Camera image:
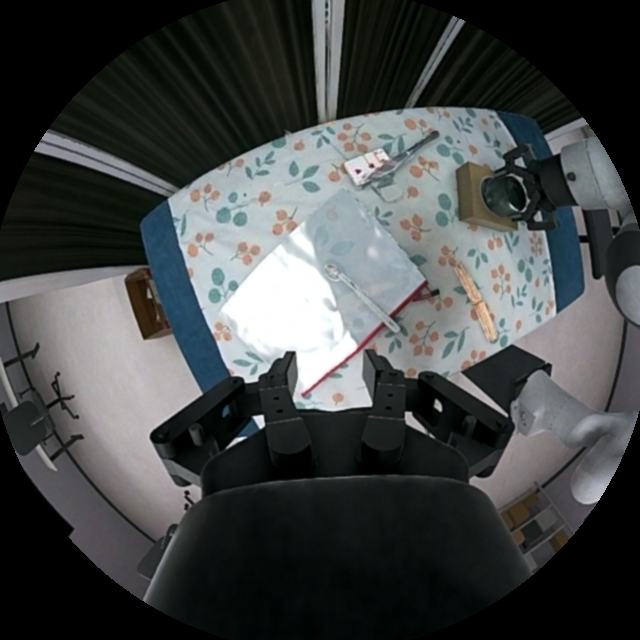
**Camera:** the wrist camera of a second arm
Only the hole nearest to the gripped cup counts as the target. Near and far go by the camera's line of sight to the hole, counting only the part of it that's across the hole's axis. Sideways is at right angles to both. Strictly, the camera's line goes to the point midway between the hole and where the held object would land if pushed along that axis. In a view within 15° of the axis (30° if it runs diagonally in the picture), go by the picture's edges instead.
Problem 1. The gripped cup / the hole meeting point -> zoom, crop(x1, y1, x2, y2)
crop(440, 150, 540, 250)
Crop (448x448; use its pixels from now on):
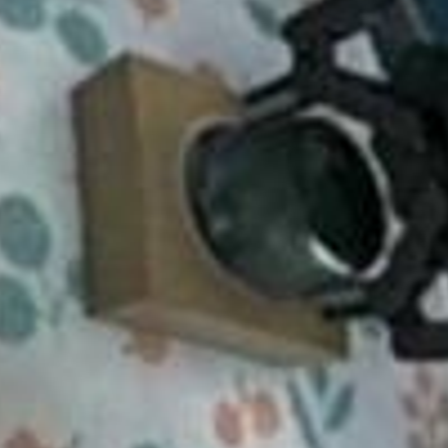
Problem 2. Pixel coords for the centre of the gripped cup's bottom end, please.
(263, 215)
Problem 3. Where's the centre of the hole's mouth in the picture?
(250, 206)
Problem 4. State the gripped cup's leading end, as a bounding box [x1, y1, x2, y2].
[198, 129, 321, 303]
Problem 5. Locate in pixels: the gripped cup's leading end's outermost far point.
(311, 198)
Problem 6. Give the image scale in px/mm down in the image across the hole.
2.3
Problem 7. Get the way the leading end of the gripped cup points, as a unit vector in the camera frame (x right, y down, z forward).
[-0.01, -0.23, 0.97]
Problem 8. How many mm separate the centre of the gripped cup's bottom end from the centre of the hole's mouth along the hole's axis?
Hard to tell from this far: roughly 0 to 30 mm. A closer look would help.
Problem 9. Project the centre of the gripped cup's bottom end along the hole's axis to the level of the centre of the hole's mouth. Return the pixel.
(246, 220)
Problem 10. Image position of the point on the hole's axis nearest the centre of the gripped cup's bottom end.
(267, 201)
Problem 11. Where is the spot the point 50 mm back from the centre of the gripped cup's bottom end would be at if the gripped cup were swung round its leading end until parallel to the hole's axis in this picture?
(339, 189)
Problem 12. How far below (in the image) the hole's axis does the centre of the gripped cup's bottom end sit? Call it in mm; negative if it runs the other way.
5.1
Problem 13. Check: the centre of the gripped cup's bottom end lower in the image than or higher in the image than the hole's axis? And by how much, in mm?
Lower, 5.1 mm
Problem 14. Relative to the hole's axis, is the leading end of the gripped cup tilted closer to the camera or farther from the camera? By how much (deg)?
Closer, 2°
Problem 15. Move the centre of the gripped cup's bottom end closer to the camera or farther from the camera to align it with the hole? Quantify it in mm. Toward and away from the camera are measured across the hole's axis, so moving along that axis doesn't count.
Can't tell exactly from this view: probably between 1.0 mm closer and 13.0 mm farther. A closer look or another angle would help.
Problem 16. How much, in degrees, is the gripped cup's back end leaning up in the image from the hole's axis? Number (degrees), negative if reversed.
-1
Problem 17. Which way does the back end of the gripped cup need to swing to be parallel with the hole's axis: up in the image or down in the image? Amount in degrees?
Up, 1°
